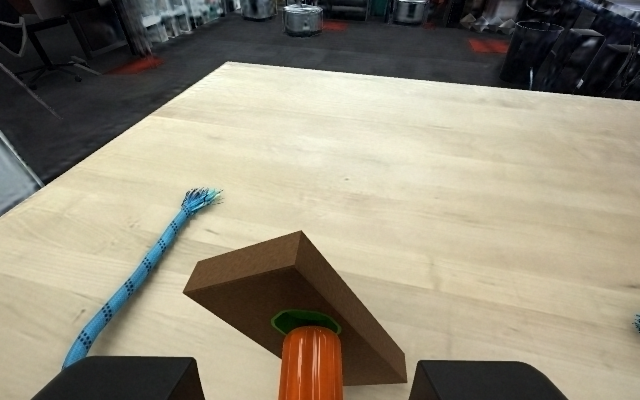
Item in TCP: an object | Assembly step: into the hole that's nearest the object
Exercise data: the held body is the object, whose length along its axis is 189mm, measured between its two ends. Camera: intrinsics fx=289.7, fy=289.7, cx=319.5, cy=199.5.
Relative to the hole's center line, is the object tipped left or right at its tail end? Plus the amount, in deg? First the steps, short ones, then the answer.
Leading end at (312, 333)
20 mm back along its center line: (311, 376)
If it were straight, that would be at (307, 375)
The difference has a component of 4.1 px right
At about 2.11 px/mm, that's 4.1 / 2.11 = 1.9 mm
Its tail end leans asin(1.9 / 20) = 5° that way, so its leading end points left
Answer: right, 5°
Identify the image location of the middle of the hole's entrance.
(305, 326)
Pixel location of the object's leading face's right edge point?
(335, 334)
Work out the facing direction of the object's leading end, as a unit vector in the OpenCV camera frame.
[0.01, -0.69, 0.72]
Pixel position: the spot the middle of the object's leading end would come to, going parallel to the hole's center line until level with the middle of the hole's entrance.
(313, 327)
